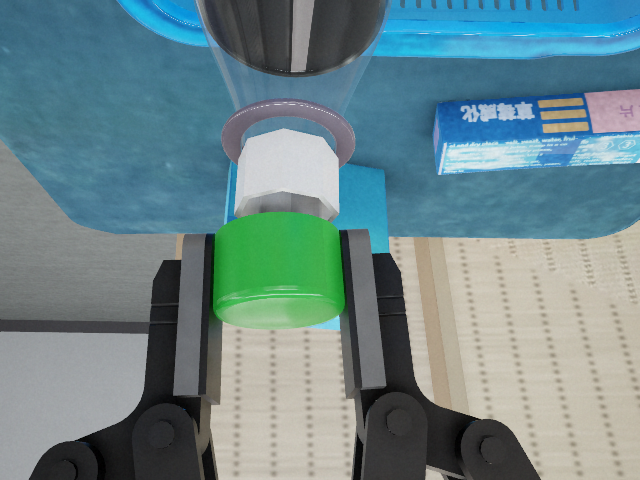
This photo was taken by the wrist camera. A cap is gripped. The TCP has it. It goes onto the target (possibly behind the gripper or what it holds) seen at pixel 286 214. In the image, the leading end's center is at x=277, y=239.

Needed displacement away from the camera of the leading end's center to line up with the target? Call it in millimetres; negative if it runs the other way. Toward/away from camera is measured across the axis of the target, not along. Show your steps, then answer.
Leading end at x=277, y=239, target at x=286, y=214
Gap along the axis ≈ 4.3 mm
Pushed straight on, it lands at x=278, y=224
Its miss has a component of 10.0 px away from the camera
Scale that way ≈ 1.87 px/mm
Offset = 10.0 / 1.87 = 5.3 mm
Answer: -5.3
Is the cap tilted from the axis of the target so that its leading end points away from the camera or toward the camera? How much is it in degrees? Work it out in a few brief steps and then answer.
Leading end at x=277, y=239
10 mm back along its center line: x=278, y=278
If it were straight, that would be at x=276, y=277
The difference has a component of 0.3 px away from the camera
At about 1.5 px/mm, that's 0.3 / 1.5 = 0.2 mm
Its rear end leans asin(0.2 / 10) = 1° that way, so its leading end points toward the camera
Answer: toward, 1°
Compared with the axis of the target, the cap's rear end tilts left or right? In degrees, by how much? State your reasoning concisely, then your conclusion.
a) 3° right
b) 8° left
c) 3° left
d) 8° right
Leading end at x=277, y=239
10 mm back along its center line: x=278, y=278
If it were straight, that would be at x=276, y=277
The difference has a component of 2.5 px right
At about 4.2 px/mm, that's 2.5 / 4.2 = 0.6 mm
Its rear end leans asin(0.6 / 10) = 3° that way, so its leading end points left
Answer: a
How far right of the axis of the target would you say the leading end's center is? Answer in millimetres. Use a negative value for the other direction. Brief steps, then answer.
Leading end at x=277, y=239, target at x=286, y=214
Gap along the axis ≈ 4.3 mm
Pushed straight on, it lands at x=278, y=224
Its miss has a component of 7.8 px left
Scale that way ≈ 4.09 px/mm
Offset = 7.8 / 4.09 = 1.9 mm
Answer: -1.9
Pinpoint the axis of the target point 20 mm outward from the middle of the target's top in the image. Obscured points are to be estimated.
x=284, y=293
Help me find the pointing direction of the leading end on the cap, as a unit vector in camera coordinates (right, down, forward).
[-0.06, -0.91, 0.40]
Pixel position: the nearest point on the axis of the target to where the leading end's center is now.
x=286, y=230
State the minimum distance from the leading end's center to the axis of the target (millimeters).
5.7 mm
